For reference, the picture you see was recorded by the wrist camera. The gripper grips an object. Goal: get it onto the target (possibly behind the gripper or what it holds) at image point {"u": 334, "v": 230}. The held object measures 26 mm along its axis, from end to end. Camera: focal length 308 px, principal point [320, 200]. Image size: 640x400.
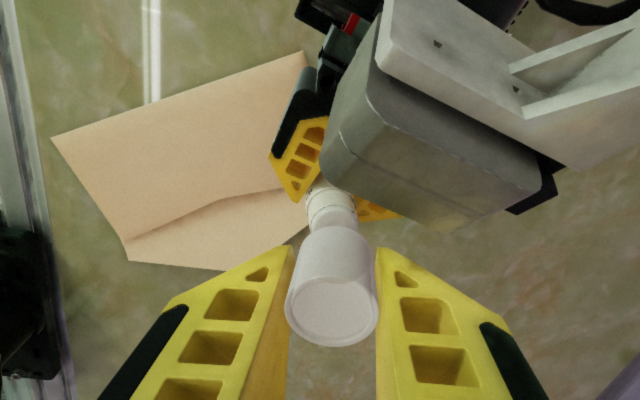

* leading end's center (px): [335, 257]
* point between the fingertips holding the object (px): [334, 257]
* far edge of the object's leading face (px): [340, 286]
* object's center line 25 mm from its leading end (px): [331, 310]
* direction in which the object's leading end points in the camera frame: [0.09, -0.42, 0.90]
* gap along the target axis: 28 mm
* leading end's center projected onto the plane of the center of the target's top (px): [329, 218]
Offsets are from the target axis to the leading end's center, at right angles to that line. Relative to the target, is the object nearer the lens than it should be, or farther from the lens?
Nearer
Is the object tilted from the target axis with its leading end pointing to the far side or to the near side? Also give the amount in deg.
far side, 1.4°
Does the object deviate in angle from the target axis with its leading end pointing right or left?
right
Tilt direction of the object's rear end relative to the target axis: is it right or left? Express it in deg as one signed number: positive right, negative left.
-7.5
